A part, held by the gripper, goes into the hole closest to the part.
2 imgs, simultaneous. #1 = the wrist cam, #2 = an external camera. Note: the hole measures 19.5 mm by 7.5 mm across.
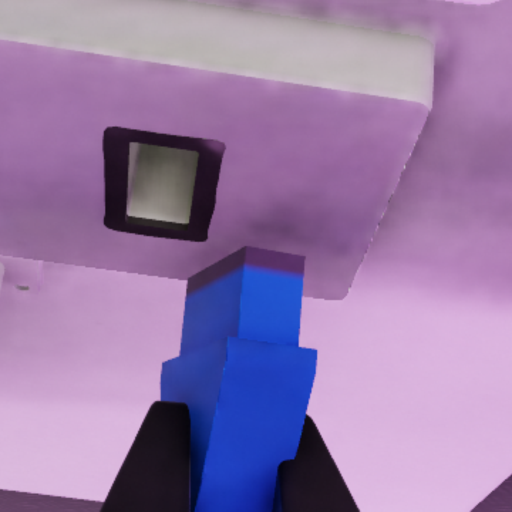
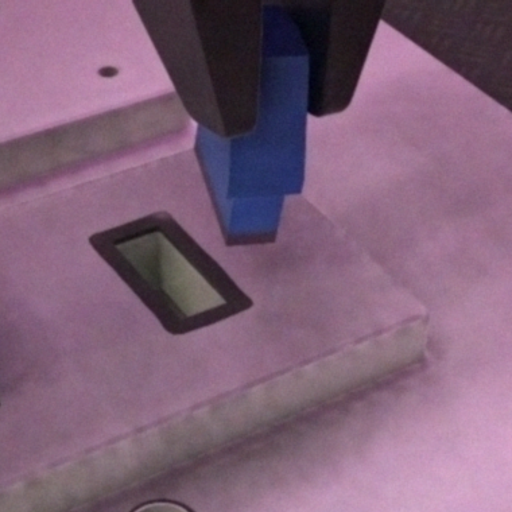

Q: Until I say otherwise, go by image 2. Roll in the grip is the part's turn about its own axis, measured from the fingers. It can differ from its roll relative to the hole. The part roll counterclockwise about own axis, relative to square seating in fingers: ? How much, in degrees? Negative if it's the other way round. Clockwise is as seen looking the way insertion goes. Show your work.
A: Across its leading end, its midline runs from [209, 196] to [257, 193]
Square in the fingers, that would run from [211, 200] to [255, 189]
So it's rolled about 14° clockwise
Answer: -14
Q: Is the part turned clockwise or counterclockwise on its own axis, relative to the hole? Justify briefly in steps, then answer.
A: Across its leading end, its midline runs from [209, 196] to [257, 193]
Matched to the hole, that would run from [211, 201] to [254, 188]
So it's rolled about 16° clockwise
Answer: clockwise
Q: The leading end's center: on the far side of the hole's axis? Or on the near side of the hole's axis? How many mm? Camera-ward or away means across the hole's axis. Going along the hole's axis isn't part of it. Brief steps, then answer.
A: Image 2: leading end at [233, 194], hole at [169, 270]
Image 1: leading end at [243, 267], hole at [160, 189]
Let g be the gap along the axis, d the offset away from image 2's camera, and s the offset to the right in image 2
s ≈ 8.6 mm
In image 2 it looks 9.6 mm out along the axis: 0.79 g + 0.61 d - 0.02 s = 9.6
In image 1 it looks 6.9 mm out along the axis: 0.89 g - 0.41 d + 0.21 s = 6.9
Solving: g = 8.2 mm, d = 5.4 mm
Answer: 5.4 mm to the far side
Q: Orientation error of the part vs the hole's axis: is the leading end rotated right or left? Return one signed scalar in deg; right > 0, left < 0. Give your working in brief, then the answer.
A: Leading end at [233, 194]
20 mm back along its center line: [255, 71]
If it were straight, that would be at [233, 57]
The difference has a component of 20.8 px right
At about 8.31 px/mm, that's 20.8 / 8.31 = 2.5 mm
Its tail end leans asin(2.5 / 20) = 7° that way, so its leading end points left
Answer: -7
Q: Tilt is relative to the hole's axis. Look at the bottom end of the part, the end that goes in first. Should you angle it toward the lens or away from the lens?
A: toward
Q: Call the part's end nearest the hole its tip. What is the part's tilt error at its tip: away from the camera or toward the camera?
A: The tip is off by 8° away from the camera.
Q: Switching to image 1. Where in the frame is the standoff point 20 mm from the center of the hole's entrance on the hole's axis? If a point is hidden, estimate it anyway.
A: [132, 360]
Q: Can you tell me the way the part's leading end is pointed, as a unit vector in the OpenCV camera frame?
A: [0.07, -0.95, 0.31]
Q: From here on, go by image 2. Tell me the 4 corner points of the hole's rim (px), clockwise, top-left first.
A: [109, 241], [158, 224], [231, 301], [180, 320]
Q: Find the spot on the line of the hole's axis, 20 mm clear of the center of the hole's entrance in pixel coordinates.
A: [163, 140]
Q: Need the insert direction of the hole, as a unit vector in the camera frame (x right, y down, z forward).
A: [-0.02, 0.74, 0.68]
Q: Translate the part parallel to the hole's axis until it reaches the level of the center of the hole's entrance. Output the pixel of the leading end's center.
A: [233, 245]
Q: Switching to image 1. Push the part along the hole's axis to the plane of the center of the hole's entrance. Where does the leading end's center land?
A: [251, 200]
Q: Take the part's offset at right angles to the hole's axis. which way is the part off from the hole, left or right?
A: right
